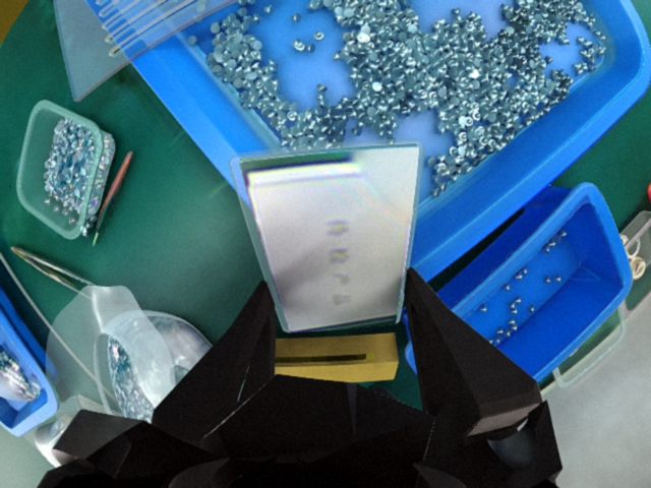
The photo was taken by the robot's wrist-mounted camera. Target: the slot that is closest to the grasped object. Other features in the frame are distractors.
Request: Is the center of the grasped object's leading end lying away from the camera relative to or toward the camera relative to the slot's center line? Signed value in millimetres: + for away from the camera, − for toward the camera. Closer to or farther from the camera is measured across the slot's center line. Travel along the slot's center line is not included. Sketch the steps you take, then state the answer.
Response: Leading end at (341, 328), slot at (313, 359)
Gap along the axis ≈ 28.0 mm
Pushed straight in, it lands at (343, 350)
Its miss has a component of 2.8 px away from the camera
Scale that way ≈ 1.55 px/mm
Offset = 2.8 / 1.55 = 1.8 mm
=> 1.8

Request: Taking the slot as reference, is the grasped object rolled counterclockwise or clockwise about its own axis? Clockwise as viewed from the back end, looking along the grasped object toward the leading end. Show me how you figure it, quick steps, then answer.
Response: Across its leading end, its midline runs from (284, 331) to (398, 322)
Matched to the slot, that would run from (284, 330) to (398, 324)
So it's rolled about 2° counterclockwise
=> Counterclockwise

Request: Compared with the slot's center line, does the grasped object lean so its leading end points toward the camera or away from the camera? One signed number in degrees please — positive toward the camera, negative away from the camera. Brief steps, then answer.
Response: Leading end at (341, 328)
50 mm back along its center line: (335, 263)
If it were straight, that would be at (335, 265)
The difference has a component of 2.5 px away from the camera
At about 1.98 px/mm, that's 2.5 / 1.98 = 1.3 mm
Its back end leans asin(1.3 / 50) = 1° that way, so its leading end points toward the camera
=> 1

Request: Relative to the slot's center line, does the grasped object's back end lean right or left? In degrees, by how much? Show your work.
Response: Leading end at (341, 328)
50 mm back along its center line: (335, 263)
If it were straight, that would be at (335, 265)
The difference has a component of 1.0 px right
At about 2.57 px/mm, that's 1.0 / 2.57 = 0.4 mm
Its back end leans asin(0.4 / 50) = 0° that way
=> 0°
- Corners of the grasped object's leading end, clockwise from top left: (284, 329), (397, 320), (398, 324), (284, 333)
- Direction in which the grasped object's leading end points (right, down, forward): [0.08, 0.70, 0.71]
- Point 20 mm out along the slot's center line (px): (309, 344)
